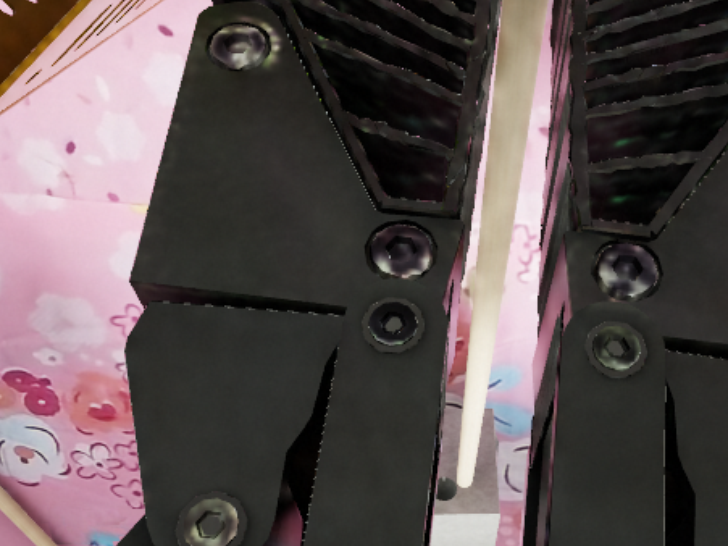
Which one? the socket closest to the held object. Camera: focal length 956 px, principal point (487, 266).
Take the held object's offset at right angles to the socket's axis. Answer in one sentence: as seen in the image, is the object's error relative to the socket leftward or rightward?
Its error is rightward.
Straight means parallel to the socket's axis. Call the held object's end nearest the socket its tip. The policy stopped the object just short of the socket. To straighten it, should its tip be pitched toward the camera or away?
Its tip should be pitched toward the camera.
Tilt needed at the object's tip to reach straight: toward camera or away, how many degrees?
Toward, 4°
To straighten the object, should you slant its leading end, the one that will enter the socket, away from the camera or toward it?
toward
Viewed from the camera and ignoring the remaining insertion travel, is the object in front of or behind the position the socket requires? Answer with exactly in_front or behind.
behind
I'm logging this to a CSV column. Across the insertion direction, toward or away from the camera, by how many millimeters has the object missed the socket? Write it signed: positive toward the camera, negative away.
-1.9
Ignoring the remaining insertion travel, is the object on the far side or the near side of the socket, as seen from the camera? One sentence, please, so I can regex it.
It is on the far side.
